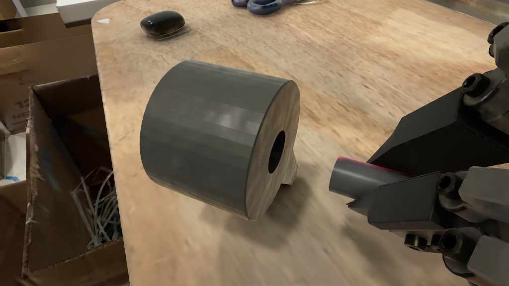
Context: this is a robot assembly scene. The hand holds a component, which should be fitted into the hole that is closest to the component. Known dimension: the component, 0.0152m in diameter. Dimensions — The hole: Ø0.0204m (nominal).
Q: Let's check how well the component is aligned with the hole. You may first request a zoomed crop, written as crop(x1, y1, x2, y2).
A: crop(230, 60, 400, 230)
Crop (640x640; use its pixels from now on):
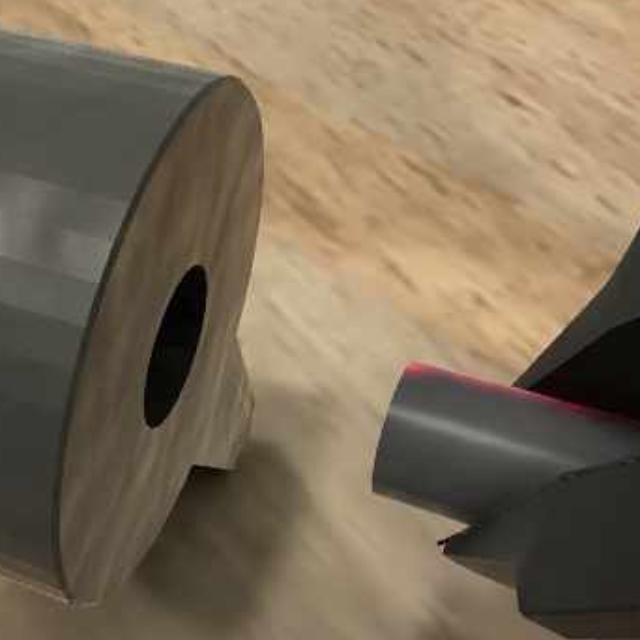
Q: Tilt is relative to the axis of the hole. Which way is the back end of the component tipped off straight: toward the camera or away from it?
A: The back end is tipped toward the camera.
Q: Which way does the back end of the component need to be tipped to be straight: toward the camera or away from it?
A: The back end needs to be tipped away from the camera.
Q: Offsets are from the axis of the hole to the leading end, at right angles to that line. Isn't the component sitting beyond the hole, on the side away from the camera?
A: No
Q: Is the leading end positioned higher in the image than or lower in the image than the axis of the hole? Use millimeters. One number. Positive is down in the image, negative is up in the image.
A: 2
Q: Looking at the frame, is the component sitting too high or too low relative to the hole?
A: Too low
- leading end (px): x=394, y=427
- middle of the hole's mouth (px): x=176, y=346
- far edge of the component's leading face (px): x=405, y=430
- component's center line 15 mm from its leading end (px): x=536, y=470
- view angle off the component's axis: 81.1°
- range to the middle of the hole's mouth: 13.5 cm
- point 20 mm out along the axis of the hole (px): x=339, y=395
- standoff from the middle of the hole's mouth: 27 mm
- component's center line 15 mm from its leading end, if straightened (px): x=536, y=470
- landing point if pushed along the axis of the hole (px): x=166, y=358
